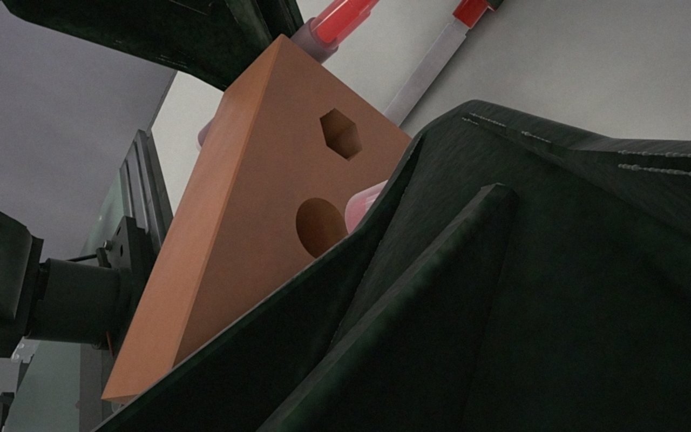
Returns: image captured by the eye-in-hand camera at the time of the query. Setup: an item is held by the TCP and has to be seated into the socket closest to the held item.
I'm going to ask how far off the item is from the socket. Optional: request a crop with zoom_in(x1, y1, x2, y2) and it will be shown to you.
zoom_in(280, 170, 440, 330)
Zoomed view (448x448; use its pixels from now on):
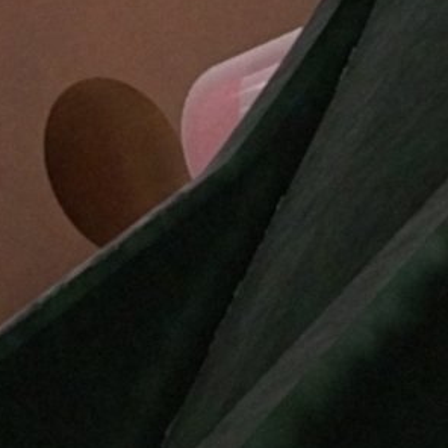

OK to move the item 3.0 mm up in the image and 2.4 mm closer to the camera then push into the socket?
No. Tilt the item's tail end 3.3° farther from the camera, pivoting on its leading end. Then make that move, and push it straight in.
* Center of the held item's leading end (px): x=249, y=150
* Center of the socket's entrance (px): x=120, y=166
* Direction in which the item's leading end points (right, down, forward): [-0.64, 0.27, 0.72]
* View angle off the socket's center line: 44.0°
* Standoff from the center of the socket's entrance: 11.1 mm
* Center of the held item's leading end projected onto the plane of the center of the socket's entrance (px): x=154, y=190
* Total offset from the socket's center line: 3.8 mm
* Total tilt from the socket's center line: 3.6°
